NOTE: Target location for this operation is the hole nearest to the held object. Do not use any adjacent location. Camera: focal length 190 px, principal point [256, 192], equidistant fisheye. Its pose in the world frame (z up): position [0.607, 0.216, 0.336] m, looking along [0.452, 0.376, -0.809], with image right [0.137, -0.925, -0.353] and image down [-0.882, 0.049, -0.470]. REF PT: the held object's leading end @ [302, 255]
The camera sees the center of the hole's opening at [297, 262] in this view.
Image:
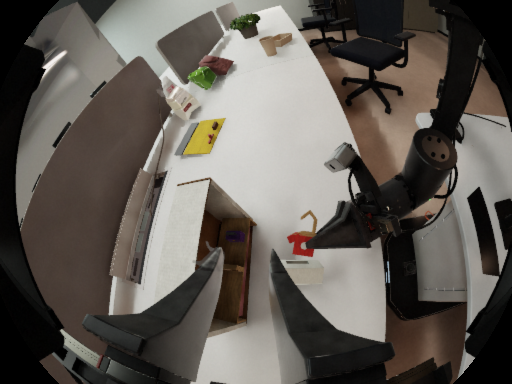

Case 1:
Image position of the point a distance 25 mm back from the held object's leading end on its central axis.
[305, 237]

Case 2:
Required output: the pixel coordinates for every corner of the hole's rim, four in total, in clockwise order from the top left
[285, 260], [307, 261], [309, 263], [286, 263]

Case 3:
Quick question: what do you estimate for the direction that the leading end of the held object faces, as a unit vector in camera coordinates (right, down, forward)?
[-0.13, 0.99, 0.00]

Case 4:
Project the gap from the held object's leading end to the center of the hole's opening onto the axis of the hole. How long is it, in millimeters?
14 mm

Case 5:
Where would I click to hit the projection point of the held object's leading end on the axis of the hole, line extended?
[298, 253]

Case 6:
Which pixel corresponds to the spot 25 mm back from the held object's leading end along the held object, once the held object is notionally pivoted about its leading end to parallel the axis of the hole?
[304, 237]

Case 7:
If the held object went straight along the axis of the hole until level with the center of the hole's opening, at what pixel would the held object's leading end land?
[301, 264]

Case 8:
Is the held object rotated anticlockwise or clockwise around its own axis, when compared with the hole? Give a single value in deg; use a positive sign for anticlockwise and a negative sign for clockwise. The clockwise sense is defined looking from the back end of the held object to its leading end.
-12

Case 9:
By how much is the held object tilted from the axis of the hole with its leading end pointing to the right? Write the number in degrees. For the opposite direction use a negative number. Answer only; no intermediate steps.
-5

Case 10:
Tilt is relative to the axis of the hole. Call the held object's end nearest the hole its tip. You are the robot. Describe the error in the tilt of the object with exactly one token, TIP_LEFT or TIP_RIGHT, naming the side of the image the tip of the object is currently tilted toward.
TIP_LEFT

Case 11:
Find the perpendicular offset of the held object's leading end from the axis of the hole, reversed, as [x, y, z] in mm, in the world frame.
[3.2, 6.7, -4.9]

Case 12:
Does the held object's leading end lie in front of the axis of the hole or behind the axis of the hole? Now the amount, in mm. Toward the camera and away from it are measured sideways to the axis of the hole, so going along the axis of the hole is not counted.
Can't tell exactly from this view: probably between 17 mm in front and 0 mm. A closer look or another angle would help.

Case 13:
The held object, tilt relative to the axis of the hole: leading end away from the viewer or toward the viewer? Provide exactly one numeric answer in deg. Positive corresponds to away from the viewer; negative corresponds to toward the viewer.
-1

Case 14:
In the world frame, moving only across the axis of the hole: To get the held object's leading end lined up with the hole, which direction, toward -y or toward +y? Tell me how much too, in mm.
7 mm +y

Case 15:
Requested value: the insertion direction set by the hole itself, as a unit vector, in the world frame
[-0.88, 0.09, -0.46]
